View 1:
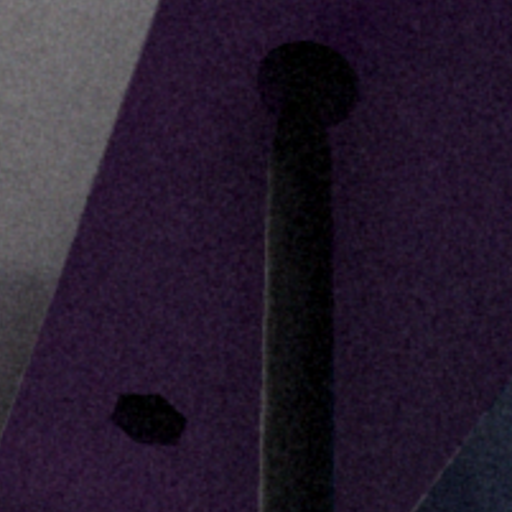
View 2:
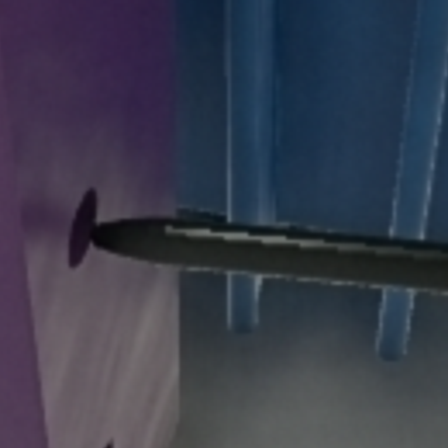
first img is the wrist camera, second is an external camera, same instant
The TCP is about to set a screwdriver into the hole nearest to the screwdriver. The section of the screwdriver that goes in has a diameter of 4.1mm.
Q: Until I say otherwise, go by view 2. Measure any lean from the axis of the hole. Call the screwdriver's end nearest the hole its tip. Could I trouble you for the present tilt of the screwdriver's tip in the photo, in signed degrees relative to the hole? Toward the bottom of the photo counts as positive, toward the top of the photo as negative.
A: +8.9°
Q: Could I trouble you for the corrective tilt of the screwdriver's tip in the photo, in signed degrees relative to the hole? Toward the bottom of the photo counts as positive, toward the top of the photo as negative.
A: -8.9°
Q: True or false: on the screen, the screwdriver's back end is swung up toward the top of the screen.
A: True
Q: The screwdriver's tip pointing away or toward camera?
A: toward
